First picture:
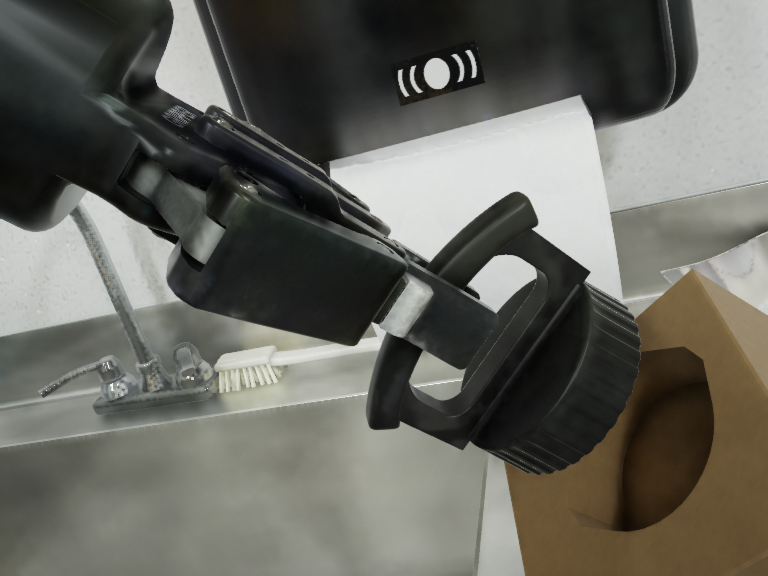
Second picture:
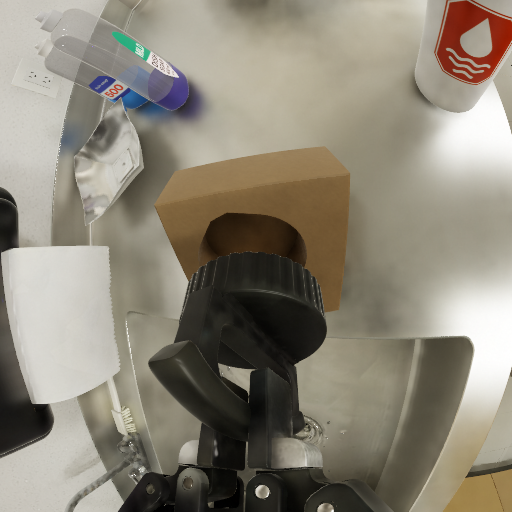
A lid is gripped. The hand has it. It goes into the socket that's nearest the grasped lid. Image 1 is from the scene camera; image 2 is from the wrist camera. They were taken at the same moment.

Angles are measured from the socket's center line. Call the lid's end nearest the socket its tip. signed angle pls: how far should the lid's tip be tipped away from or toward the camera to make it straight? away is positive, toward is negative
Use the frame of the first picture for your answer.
+2.6°
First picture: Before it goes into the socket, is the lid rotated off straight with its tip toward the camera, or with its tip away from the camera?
It's rotated with its tip toward the camera.
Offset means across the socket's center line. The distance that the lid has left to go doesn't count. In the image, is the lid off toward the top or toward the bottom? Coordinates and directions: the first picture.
Top
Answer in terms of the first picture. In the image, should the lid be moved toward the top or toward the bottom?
Bottom
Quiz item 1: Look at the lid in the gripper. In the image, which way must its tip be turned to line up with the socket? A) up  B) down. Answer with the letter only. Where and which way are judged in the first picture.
A
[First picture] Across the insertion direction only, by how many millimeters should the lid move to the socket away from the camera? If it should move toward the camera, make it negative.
+6.1 mm
